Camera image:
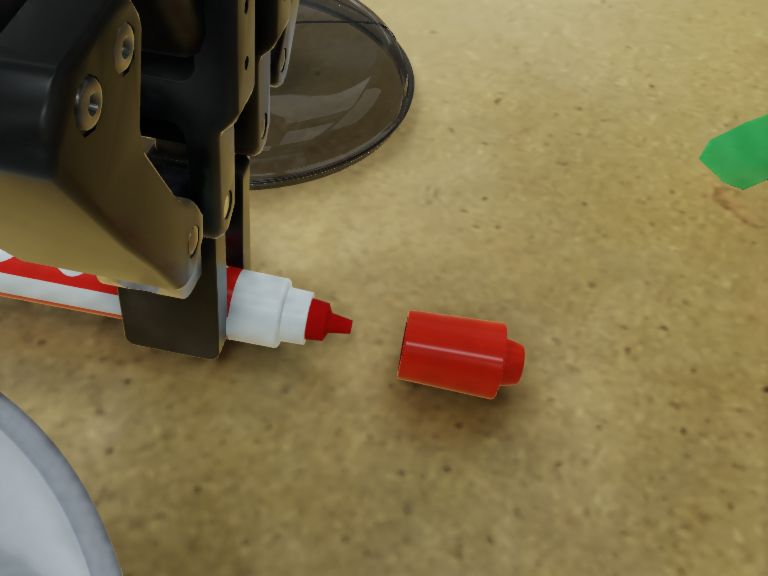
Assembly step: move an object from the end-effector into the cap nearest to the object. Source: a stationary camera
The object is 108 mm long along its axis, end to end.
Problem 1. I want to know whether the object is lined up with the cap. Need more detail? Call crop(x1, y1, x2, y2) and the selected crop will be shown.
crop(210, 210, 460, 460)
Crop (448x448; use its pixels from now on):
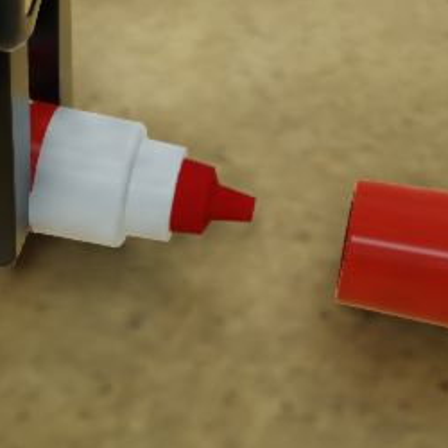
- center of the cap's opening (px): [345, 240]
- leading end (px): [253, 209]
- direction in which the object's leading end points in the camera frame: [0.98, 0.19, 0.00]
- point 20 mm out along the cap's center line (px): [195, 213]
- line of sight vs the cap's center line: 88°
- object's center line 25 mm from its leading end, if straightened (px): [63, 175]
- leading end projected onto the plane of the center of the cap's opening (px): [348, 226]
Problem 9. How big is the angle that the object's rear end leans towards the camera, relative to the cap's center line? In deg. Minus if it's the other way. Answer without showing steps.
1
